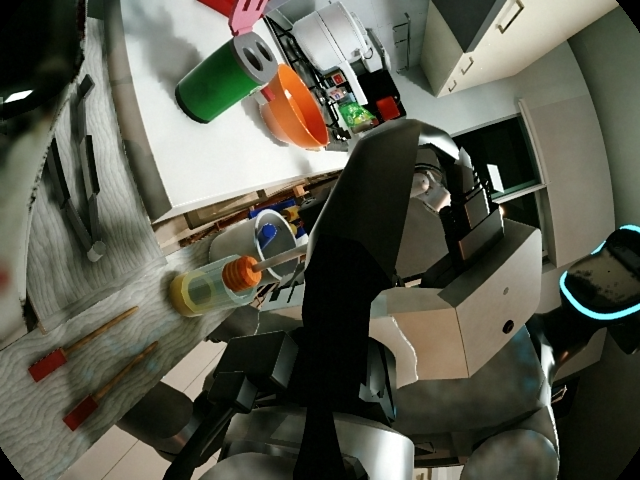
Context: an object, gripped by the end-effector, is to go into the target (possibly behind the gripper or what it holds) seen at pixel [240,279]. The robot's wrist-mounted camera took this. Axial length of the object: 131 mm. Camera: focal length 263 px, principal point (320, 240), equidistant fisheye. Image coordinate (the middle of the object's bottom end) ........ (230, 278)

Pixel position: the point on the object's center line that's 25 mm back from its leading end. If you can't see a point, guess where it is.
(252, 269)

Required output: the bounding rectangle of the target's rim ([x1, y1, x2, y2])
[226, 260, 253, 298]

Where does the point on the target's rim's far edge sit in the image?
(252, 275)

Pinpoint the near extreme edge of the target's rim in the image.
(227, 283)

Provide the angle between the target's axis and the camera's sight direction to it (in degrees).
48

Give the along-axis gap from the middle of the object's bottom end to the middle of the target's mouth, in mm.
1.6

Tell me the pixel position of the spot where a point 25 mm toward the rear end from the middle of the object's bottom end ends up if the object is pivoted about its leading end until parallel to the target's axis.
(251, 271)

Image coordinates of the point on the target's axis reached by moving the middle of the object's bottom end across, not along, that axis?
(241, 279)

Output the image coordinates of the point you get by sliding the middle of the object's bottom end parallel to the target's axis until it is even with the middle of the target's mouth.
(228, 278)

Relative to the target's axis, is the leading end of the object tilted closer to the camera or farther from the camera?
closer

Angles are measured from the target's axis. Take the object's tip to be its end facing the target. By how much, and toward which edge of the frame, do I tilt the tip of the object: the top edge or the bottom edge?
3° toward the top edge

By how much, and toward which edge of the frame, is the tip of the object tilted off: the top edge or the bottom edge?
3° toward the bottom edge

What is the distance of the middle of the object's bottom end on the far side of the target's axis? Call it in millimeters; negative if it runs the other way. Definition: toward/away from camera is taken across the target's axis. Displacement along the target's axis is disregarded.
-14.4

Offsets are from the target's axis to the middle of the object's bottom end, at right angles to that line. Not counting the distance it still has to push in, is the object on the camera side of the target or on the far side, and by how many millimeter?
On the camera side, 14.4 mm.
